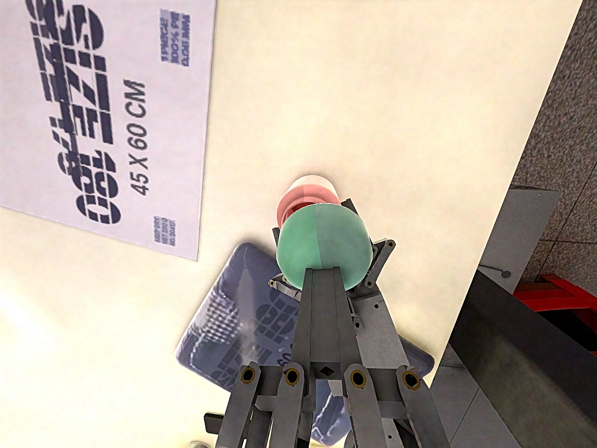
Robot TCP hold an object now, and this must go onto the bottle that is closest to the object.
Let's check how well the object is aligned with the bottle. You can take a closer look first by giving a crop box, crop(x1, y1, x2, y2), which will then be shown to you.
crop(260, 150, 430, 320)
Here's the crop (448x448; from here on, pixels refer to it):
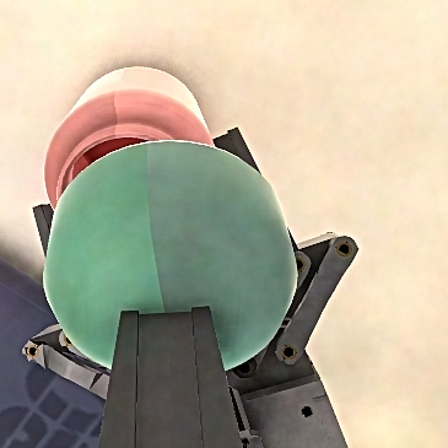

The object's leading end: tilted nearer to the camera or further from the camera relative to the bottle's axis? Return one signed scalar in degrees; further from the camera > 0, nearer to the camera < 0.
-15

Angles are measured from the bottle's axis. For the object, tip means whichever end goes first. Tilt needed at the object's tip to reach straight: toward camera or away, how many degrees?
Away, 15°

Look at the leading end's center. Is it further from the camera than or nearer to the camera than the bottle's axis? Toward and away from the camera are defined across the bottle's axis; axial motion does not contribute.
Nearer

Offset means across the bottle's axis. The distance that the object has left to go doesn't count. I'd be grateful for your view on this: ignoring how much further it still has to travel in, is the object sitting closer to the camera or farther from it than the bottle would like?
closer

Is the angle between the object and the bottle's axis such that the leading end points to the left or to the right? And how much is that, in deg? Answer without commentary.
Left, 1 deg
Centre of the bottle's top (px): (127, 196)
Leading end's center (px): (165, 232)
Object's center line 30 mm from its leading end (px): (167, 300)
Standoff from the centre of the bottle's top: 38.0 mm
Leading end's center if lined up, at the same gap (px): (121, 235)
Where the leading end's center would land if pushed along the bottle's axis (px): (163, 193)
